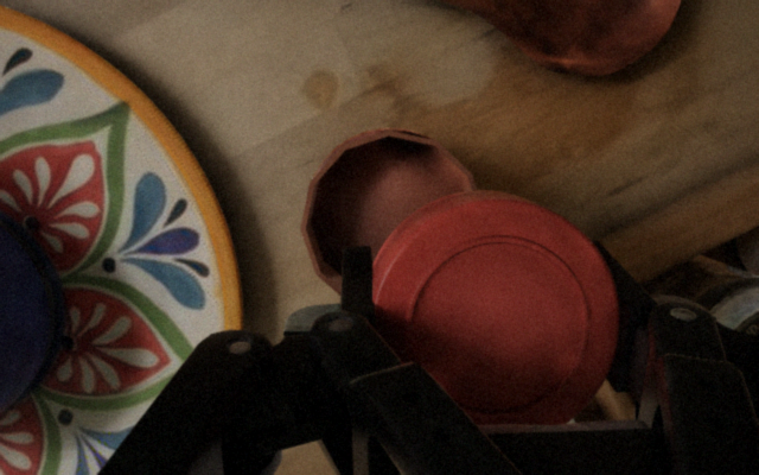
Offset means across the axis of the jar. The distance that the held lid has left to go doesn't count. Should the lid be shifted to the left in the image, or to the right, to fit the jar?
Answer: It should be shifted to the left.
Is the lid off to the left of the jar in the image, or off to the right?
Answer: It's off to the right.
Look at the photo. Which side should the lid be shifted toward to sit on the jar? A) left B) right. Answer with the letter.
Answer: A
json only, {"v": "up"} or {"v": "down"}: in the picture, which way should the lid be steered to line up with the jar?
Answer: {"v": "up"}
